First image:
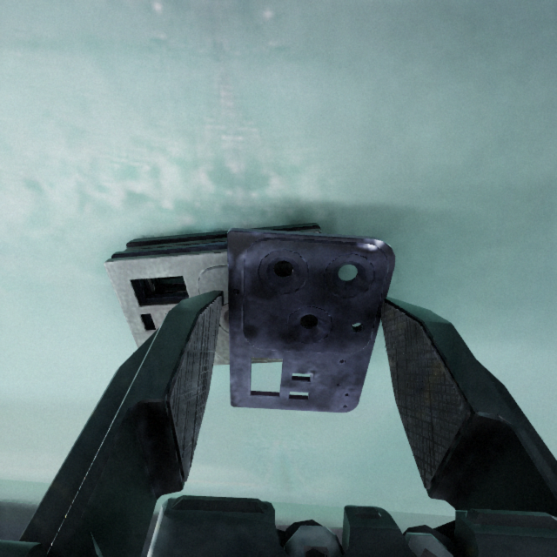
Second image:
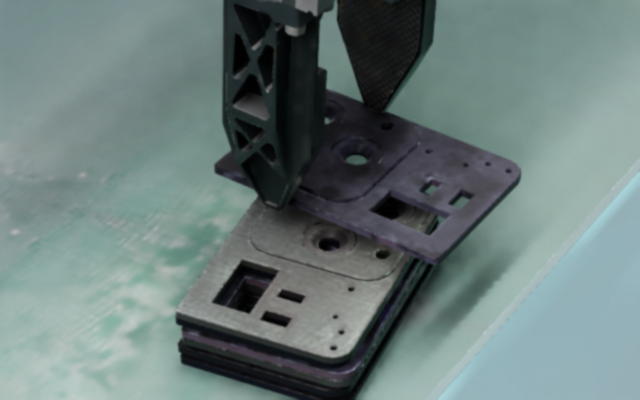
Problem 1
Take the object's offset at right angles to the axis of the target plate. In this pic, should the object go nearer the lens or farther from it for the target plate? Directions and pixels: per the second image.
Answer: Nearer
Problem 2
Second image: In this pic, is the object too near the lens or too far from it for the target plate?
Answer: Too far
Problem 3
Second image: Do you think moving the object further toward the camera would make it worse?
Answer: No
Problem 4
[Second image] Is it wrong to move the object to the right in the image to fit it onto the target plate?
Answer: Yes
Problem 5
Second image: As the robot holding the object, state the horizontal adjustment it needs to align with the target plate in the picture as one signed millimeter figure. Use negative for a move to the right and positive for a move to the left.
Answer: +7.5 mm
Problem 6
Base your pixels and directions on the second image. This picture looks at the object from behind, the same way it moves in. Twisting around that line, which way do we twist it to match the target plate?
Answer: Counterclockwise.
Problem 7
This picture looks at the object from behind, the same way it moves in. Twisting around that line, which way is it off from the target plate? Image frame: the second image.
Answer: Clockwise.
